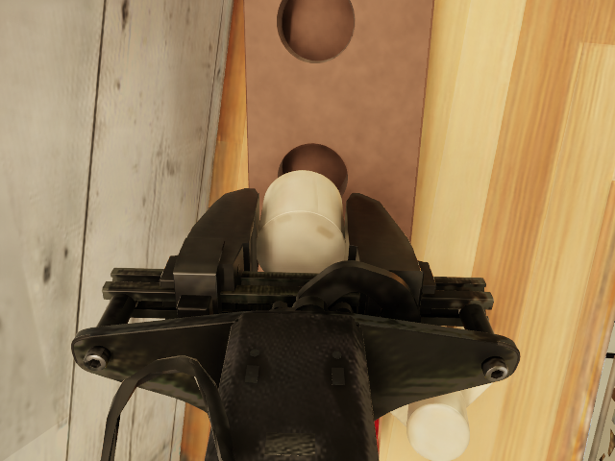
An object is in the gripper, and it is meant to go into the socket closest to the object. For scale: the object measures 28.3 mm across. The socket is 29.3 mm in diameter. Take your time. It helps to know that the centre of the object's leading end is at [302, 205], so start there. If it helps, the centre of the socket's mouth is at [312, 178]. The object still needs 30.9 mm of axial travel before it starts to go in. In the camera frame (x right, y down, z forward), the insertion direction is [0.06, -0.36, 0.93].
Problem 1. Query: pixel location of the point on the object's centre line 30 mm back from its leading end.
[300, 251]
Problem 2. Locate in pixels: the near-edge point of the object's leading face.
[310, 170]
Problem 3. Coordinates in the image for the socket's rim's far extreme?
[305, 210]
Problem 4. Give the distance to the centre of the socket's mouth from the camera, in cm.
21.2 cm
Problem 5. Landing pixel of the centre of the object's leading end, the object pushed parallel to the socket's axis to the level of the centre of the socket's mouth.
[307, 182]
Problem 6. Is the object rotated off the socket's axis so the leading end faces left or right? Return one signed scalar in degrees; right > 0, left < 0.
-4
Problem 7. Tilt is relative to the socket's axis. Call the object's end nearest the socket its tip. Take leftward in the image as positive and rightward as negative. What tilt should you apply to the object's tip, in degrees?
-4°
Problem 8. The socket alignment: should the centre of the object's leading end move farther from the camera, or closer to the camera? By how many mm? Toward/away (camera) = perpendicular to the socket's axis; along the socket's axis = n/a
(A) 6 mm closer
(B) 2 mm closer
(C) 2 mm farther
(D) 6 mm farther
B
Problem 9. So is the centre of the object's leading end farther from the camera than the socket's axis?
Yes
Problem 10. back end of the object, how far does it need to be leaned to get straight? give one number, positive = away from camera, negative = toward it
-9°
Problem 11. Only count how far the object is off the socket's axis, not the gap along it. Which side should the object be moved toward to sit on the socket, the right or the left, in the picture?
right
